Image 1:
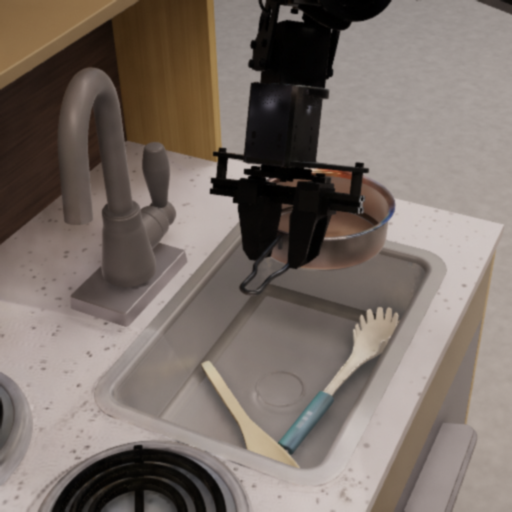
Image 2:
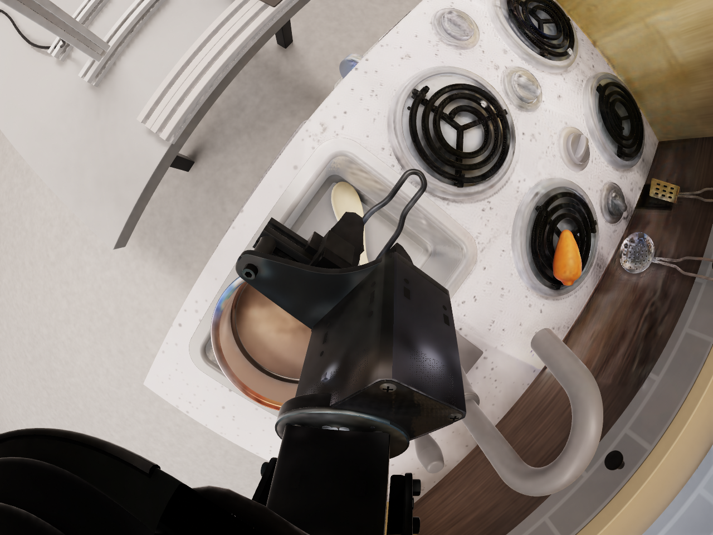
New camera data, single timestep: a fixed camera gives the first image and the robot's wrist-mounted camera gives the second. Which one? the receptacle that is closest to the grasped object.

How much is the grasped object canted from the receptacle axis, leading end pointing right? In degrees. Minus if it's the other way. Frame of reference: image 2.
+1.4

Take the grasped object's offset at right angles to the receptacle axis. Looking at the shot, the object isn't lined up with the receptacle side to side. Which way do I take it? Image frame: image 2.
Right

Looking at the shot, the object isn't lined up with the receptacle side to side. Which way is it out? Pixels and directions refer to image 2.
Left

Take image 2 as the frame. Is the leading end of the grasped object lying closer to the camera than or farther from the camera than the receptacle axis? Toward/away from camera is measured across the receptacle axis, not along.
closer

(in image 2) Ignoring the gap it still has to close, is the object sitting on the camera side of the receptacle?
Yes

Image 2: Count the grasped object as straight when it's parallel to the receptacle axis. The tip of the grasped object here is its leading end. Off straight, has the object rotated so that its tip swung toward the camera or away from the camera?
Toward the camera

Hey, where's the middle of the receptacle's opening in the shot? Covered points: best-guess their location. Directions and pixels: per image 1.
(282, 323)

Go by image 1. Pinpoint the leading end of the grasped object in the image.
(320, 238)

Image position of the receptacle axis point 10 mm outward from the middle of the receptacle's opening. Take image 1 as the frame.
(282, 313)

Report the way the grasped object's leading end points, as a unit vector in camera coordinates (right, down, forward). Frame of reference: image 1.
[0.01, 0.85, 0.53]

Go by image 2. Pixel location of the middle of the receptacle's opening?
(331, 307)

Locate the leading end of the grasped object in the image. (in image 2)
(298, 324)

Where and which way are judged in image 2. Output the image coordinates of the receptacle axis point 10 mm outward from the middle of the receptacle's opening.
(331, 311)

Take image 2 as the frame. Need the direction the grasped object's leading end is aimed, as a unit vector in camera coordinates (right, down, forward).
[-0.09, -0.26, 0.96]

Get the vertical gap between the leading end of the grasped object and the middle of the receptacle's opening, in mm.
87.2

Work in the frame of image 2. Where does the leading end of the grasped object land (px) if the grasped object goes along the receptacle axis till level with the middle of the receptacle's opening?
(304, 290)

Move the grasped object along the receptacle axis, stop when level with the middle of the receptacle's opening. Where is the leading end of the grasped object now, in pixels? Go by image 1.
(318, 333)

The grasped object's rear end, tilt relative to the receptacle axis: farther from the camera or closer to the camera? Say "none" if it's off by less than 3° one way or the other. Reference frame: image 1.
farther

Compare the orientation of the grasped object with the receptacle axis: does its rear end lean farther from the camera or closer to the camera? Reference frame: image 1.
farther
